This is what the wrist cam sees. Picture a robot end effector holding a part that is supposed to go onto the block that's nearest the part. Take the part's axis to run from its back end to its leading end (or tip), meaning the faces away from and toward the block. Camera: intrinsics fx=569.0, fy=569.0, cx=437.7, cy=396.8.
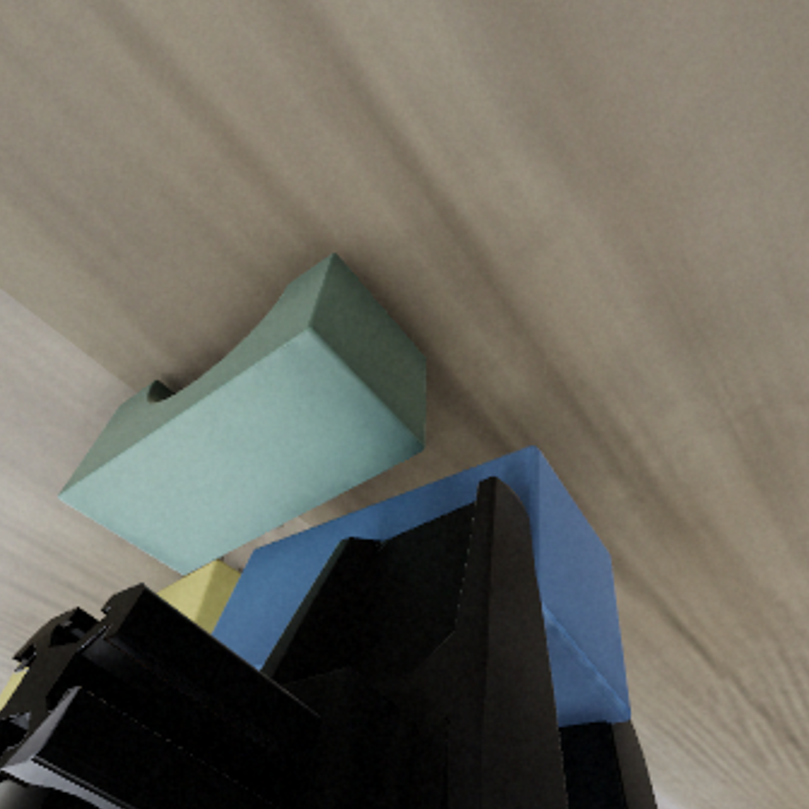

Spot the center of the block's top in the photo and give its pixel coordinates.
(234, 475)
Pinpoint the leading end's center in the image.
(420, 550)
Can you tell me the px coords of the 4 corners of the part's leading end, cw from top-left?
(252, 547), (535, 440), (612, 553), (340, 627)
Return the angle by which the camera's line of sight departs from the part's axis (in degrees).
52
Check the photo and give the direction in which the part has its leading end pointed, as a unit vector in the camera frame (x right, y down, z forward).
[0.14, -0.58, 0.80]
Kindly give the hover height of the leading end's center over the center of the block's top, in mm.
5
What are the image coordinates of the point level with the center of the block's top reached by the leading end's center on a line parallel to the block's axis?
(421, 528)
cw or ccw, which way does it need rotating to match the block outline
ccw
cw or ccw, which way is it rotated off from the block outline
cw
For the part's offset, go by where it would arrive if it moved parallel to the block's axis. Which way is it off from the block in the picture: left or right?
Right
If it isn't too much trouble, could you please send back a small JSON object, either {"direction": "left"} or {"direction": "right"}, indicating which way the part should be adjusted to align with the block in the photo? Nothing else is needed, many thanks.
{"direction": "left"}
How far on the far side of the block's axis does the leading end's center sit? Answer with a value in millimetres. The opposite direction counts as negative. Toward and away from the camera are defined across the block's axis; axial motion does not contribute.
7
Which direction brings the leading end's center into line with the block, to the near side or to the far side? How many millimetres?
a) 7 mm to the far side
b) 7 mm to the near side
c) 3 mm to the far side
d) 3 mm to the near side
b
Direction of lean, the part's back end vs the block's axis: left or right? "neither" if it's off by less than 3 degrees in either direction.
Left
